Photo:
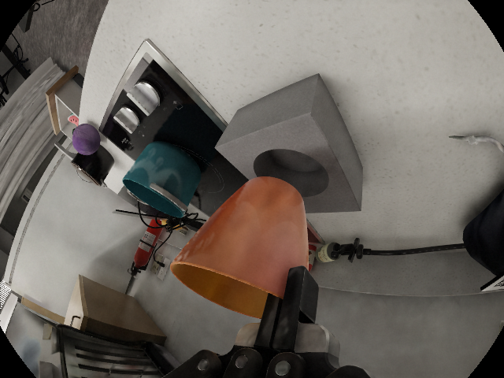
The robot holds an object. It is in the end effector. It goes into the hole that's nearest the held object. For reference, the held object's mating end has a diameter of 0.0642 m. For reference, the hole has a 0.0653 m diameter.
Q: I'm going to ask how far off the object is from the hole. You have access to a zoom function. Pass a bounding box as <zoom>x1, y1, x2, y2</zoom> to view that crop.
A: <zoom>190, 118, 450, 378</zoom>
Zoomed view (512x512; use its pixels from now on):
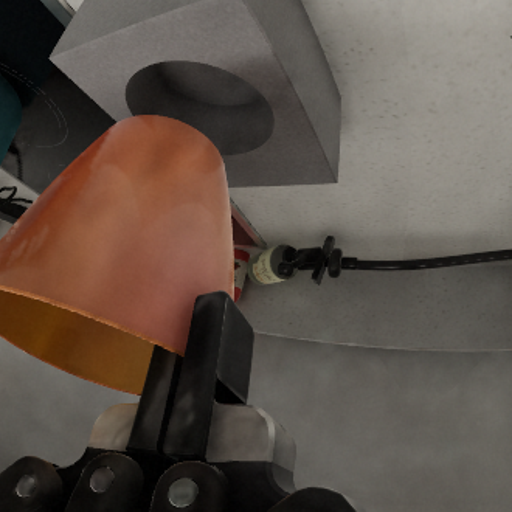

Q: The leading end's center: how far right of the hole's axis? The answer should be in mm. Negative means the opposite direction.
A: -8.2

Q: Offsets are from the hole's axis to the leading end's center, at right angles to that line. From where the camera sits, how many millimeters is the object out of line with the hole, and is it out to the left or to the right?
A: 8.2 mm, to the left

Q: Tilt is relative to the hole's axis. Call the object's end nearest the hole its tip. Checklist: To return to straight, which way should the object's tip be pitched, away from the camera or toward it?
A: The tip should be pitched 17° toward the camera.

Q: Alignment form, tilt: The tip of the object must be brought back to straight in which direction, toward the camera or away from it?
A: The tip must be brought back 17° toward the camera.

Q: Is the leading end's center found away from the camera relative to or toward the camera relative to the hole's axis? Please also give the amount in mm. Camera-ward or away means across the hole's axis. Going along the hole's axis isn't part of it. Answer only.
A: 0.5 mm toward
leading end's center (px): (161, 164)
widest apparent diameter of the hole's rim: 154 px
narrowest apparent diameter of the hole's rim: 87 px
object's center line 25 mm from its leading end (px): (143, 214)
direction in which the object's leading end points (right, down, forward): [0.32, -0.65, 0.68]
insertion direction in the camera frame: [0.33, -0.83, 0.45]
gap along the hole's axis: 27.5 mm
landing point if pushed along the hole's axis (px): (179, 108)
